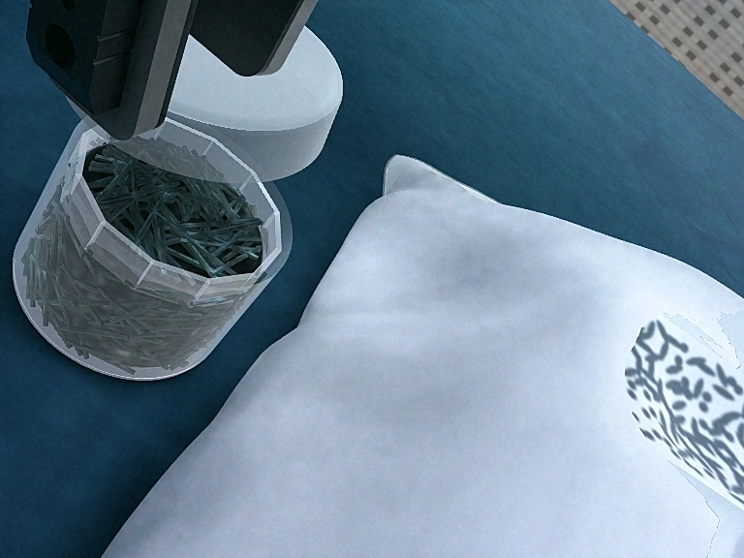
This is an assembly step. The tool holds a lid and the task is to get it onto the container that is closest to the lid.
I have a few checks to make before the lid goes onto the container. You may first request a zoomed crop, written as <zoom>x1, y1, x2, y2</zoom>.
<zoom>0, 0, 460, 460</zoom>
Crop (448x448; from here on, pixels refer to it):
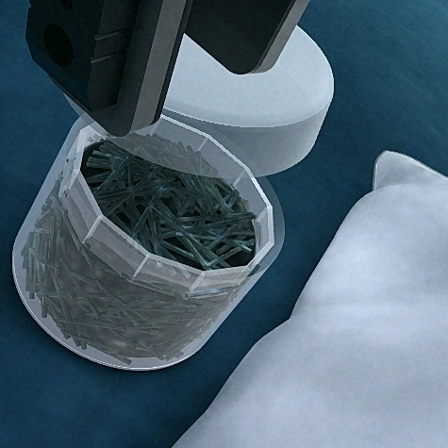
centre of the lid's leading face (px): (195, 92)
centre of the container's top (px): (181, 189)
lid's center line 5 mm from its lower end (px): (200, 72)
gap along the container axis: 19.0 mm
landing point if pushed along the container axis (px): (157, 154)
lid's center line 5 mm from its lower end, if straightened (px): (205, 74)

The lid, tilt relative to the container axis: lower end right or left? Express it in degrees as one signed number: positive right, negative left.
14

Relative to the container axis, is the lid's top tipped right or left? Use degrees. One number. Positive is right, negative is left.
-14

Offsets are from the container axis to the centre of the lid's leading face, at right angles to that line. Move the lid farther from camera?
No

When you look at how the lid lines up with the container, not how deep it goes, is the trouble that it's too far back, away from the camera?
Yes

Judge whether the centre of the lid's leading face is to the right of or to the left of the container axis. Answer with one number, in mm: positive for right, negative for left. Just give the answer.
-8.4

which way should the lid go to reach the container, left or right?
right
